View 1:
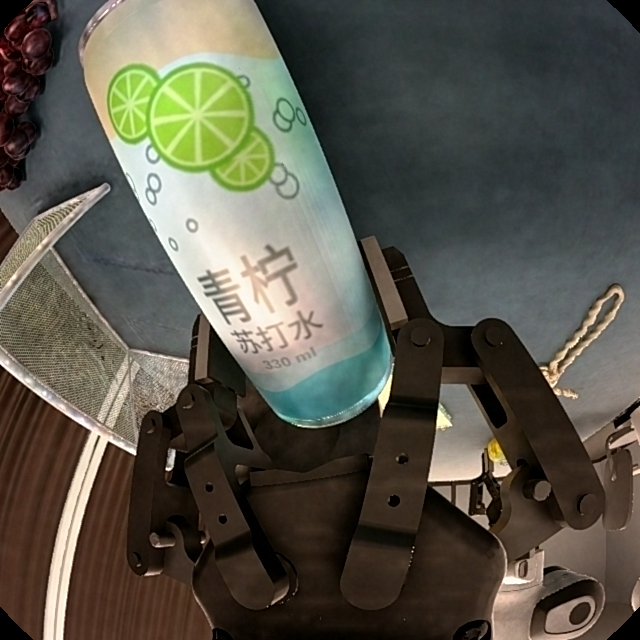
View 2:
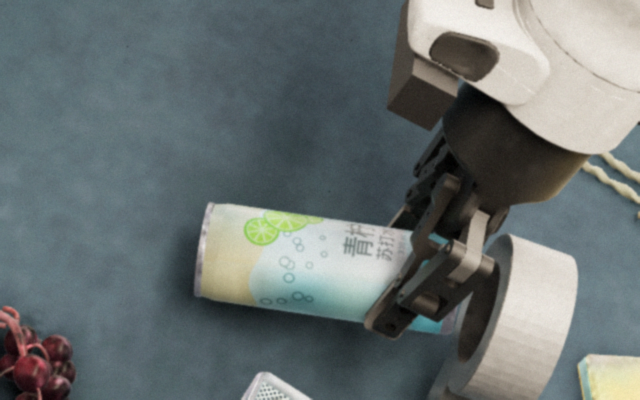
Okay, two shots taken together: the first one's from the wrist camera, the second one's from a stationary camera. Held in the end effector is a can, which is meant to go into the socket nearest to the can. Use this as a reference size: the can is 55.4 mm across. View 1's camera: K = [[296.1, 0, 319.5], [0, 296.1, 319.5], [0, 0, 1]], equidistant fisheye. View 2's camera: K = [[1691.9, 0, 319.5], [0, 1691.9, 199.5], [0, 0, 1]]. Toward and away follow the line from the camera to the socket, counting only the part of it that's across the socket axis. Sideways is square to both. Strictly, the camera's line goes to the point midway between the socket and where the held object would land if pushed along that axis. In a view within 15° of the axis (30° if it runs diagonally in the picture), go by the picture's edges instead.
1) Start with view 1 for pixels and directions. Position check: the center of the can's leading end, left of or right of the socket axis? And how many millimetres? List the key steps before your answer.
Leading end at [329, 374], socket at [277, 424]
Gap along the axis ≈ 9.1 mm
Pushed straight in, it lands at [335, 384]
Its miss has a component of 69.9 px right
Scale that way ≈ 2.23 px/mm
Offset = 69.9 / 2.23 = 31.3 mm
Answer: right, 31.3 mm
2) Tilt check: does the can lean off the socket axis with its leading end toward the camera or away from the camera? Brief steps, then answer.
If it were straight, the can would be seen about 35° from end-on
It's seen about 48° from end-on
Its back end leans 48 - 35 = 13° away from the camera, so its leading end points toward the camera
Answer: toward
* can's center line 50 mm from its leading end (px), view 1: [278, 273]
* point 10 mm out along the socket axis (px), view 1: [267, 415]
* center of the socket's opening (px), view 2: [478, 312]
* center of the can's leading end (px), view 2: [457, 287]
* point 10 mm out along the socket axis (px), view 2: [461, 306]
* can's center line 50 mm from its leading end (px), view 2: [369, 274]
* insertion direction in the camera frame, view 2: [0.94, 0.33, 0.12]
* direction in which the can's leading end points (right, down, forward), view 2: [0.99, 0.15, -0.02]
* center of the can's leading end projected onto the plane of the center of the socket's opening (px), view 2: [472, 292]
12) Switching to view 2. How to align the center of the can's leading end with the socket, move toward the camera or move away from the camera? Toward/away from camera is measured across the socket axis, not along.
toward
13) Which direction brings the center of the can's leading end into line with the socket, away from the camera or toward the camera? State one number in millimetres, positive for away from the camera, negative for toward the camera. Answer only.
-30.3
